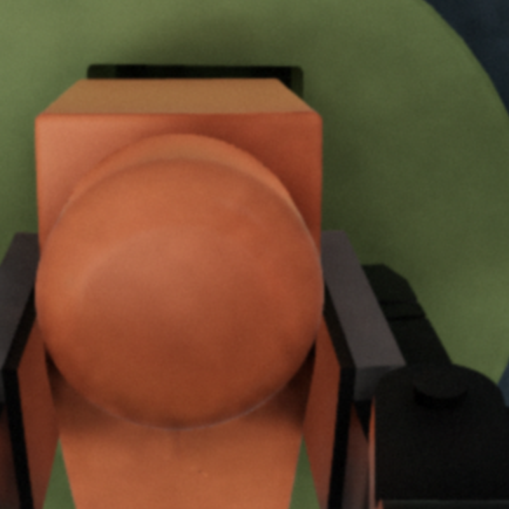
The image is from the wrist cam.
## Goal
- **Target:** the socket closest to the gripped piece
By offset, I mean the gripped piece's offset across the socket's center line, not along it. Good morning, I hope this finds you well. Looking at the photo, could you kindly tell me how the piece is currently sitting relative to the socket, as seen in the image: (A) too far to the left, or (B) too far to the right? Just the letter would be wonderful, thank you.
A

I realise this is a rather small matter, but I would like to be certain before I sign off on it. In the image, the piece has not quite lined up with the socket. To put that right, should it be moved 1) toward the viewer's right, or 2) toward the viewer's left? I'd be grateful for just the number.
1

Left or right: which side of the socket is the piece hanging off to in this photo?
left

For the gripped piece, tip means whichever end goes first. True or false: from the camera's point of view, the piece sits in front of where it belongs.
False

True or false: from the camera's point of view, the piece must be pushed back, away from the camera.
False

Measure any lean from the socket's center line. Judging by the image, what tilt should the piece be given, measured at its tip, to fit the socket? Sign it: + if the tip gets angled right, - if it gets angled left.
3.4°

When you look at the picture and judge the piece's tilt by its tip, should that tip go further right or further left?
The tip should go further right.

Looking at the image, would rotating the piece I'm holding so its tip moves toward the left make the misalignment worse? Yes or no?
Yes
